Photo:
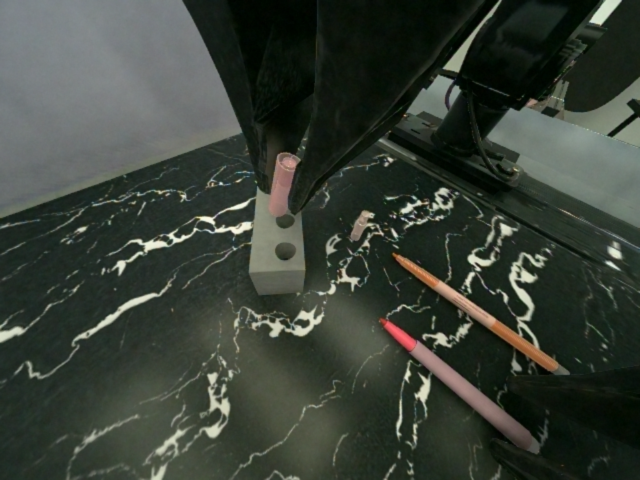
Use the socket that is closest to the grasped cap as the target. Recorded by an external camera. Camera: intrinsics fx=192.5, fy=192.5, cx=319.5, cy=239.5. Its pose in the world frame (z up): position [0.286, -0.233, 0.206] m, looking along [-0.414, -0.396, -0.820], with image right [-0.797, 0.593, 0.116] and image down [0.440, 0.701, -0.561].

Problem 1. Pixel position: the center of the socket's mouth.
(285, 220)

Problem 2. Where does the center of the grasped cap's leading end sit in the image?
(277, 209)

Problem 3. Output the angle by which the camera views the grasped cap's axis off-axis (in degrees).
38°

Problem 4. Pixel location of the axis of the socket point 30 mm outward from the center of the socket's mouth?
(283, 190)

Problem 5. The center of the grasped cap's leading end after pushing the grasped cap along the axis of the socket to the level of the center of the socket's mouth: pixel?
(279, 227)

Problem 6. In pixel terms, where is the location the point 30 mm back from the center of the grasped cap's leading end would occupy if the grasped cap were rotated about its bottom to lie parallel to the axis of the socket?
(273, 169)

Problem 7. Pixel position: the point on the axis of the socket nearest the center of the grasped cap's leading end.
(284, 202)

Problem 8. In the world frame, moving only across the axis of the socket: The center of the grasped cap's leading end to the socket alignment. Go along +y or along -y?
-y

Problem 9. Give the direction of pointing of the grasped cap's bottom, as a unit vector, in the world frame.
[0.13, -0.20, -0.97]

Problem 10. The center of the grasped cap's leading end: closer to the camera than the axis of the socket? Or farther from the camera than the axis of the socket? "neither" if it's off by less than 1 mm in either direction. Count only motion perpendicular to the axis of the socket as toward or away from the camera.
Closer

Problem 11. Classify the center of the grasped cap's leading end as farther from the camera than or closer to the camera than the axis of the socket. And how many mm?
Closer, 6.1 mm

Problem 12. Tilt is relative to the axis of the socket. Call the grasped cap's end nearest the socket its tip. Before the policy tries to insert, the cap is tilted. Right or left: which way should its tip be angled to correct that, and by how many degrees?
Right, 12 degrees

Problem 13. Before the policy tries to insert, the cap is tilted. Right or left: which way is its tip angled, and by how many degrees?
Left, 12 degrees

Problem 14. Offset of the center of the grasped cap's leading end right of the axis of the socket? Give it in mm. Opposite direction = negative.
-4.6

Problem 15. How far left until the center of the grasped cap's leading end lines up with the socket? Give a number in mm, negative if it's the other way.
-4.6

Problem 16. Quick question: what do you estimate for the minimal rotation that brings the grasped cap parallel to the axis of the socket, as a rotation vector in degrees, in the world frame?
[11, 8, 0]

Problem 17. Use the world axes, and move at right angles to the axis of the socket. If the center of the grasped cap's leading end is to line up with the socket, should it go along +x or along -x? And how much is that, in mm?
-x, 6.9 mm

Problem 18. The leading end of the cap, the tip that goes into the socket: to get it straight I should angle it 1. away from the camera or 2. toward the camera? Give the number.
2

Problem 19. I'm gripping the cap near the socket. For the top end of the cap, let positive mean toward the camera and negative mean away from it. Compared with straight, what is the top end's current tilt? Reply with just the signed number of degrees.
7
